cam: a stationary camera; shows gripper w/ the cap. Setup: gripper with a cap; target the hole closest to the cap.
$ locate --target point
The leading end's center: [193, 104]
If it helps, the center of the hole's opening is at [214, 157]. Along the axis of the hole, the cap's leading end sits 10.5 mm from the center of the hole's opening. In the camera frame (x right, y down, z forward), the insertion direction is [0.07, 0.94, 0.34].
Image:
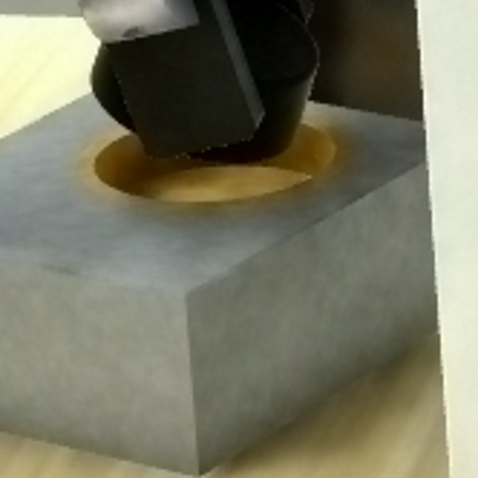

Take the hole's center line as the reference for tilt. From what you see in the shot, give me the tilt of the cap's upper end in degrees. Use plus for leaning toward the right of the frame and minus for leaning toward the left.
19°
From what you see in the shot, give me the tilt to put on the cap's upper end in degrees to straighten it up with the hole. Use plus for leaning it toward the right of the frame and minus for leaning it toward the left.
-19°
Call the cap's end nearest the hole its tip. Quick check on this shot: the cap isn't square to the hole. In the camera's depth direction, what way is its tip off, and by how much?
Away from the camera, 11°
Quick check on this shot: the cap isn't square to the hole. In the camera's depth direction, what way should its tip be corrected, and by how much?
Toward the camera, 11°
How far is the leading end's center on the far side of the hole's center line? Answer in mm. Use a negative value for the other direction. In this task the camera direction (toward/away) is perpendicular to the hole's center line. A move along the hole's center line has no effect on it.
0
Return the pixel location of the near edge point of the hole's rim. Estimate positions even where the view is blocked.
[217, 200]
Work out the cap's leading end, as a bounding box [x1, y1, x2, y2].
[89, 46, 297, 164]
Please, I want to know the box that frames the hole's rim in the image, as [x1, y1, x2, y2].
[93, 115, 334, 201]
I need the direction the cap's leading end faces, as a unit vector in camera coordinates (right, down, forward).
[-0.26, 0.83, 0.49]
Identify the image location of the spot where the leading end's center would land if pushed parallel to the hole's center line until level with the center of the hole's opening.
[197, 158]
